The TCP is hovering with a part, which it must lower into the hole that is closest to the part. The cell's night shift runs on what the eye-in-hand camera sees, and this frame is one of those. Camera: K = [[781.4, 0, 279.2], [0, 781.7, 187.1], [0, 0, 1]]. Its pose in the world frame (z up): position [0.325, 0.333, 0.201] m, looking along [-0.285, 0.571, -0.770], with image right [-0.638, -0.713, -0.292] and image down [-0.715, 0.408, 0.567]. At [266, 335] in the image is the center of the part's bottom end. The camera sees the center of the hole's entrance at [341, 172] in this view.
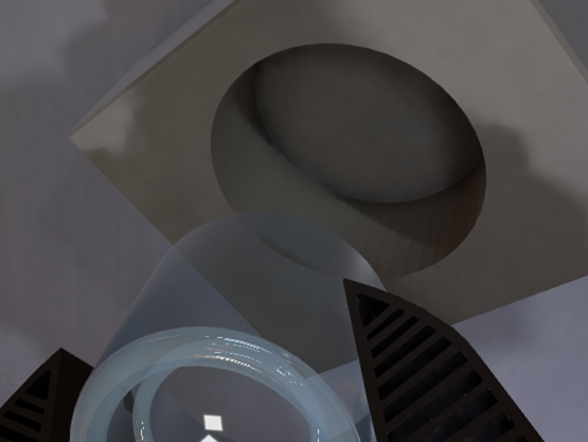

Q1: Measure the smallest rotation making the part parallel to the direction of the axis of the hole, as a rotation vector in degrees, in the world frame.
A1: [-18, -10, 0]
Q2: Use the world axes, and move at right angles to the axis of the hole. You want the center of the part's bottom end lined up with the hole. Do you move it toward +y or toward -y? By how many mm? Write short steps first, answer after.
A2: Move to the right ≈ 1.1 mm, along [-0.85, -0.53, 0.00]
Move away from the viewer ≈ -31.1 mm, along [-0.53, 0.85, 0.00]
y: 1.1 × -0.53 + -31.1 × 0.85 = -27.0 mm
Final answer: 27.0 mm -y
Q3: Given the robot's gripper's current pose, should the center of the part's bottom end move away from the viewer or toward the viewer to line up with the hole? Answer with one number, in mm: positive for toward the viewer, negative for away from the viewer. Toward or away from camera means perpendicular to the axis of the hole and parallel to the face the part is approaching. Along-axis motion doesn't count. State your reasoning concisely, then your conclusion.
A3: Leading end at [266, 335], hole at [341, 172]
Gap along the axis ≈ 15.9 mm
Pushed straight in, it lands at [289, 280]
Its miss has a component of 119.2 px away from the viewer
Scale that way ≈ 3.83 px/mm
Offset = 119.2 / 3.83 = 31.1 mm
Final answer: +31.1
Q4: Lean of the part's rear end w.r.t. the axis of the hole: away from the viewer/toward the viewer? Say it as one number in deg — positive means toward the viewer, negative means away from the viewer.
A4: +21
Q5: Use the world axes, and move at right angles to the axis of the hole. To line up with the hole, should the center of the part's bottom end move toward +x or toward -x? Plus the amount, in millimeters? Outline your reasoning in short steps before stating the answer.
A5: Move to the right ≈ 1.1 mm, along [-0.85, -0.53, 0.00]
Move away from the viewer ≈ -31.1 mm, along [-0.53, 0.85, 0.00]
x: 1.1 × -0.85 + -31.1 × -0.53 = 15.5 mm
Final answer: 15.5 mm +x
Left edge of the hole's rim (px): [213, 118]
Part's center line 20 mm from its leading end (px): [245, 389]
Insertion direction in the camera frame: [0.29, -0.57, 0.77]
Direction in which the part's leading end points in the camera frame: [0.17, -0.28, 0.95]
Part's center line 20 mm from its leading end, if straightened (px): [231, 417]
